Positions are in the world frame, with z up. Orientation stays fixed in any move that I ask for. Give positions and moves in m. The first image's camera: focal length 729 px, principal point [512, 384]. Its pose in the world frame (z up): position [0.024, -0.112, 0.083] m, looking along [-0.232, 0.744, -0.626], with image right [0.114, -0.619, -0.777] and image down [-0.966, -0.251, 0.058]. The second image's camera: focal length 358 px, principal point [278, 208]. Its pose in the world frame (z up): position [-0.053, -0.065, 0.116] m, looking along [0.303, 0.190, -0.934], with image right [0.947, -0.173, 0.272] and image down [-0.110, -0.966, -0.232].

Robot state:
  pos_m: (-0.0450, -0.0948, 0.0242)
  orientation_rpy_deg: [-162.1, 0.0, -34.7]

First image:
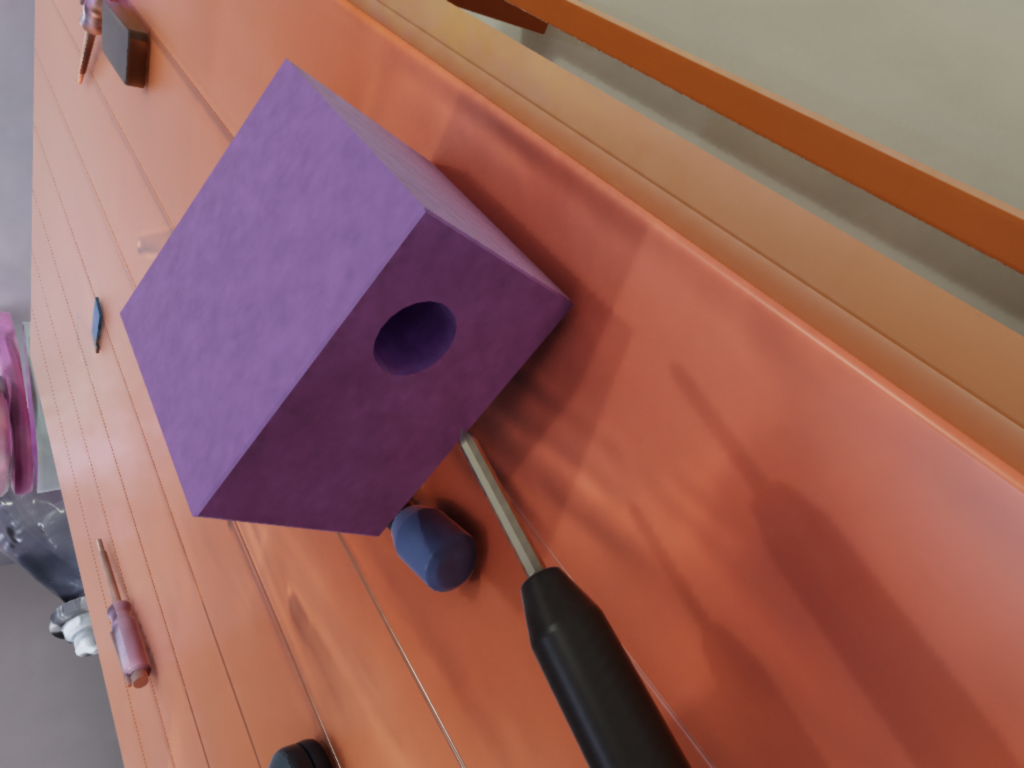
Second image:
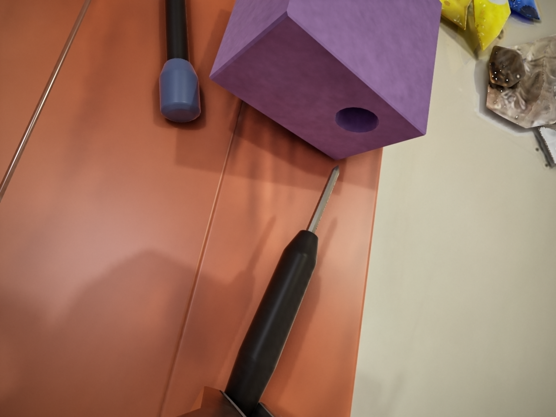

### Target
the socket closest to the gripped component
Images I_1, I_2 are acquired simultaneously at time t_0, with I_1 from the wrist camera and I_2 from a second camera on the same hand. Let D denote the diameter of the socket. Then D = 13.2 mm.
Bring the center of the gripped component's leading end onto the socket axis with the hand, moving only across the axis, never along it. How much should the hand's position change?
(0.0027, -0.0012, -0.0003)
